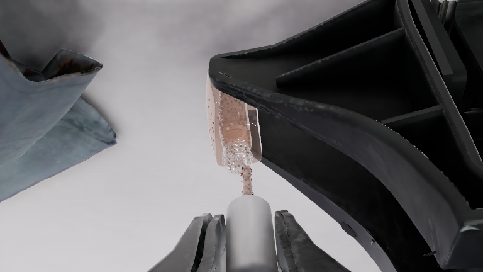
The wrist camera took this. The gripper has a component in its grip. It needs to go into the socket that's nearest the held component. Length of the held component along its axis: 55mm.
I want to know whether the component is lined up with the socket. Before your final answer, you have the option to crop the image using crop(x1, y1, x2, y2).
crop(180, 152, 300, 272)
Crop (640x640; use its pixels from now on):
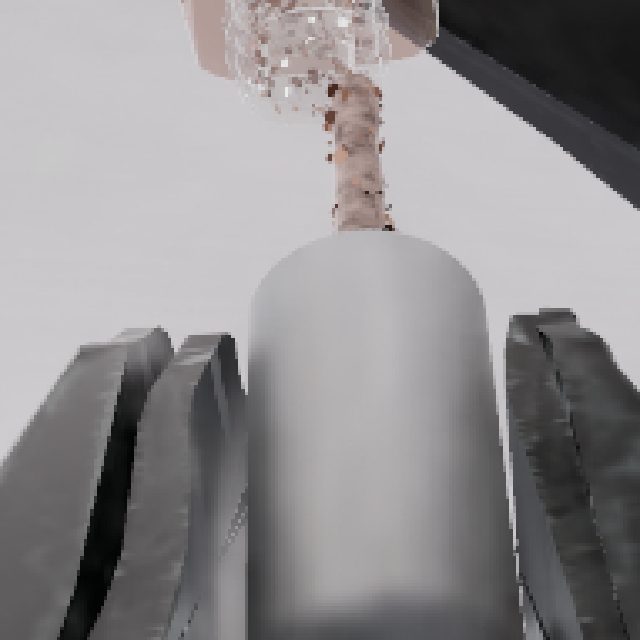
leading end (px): [351, 90]
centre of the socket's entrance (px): [309, 84]
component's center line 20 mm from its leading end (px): [362, 273]
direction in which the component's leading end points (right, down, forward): [-0.03, -0.52, 0.85]
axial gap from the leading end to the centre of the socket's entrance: 2.9 mm
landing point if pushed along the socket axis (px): [349, 58]

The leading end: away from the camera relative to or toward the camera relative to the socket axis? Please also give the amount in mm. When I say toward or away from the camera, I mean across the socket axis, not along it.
2.6 mm toward

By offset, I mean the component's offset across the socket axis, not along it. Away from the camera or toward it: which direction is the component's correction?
Away from the camera.

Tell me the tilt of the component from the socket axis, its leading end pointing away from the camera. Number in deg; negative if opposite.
15

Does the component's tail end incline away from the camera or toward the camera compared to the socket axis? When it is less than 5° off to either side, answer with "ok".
toward
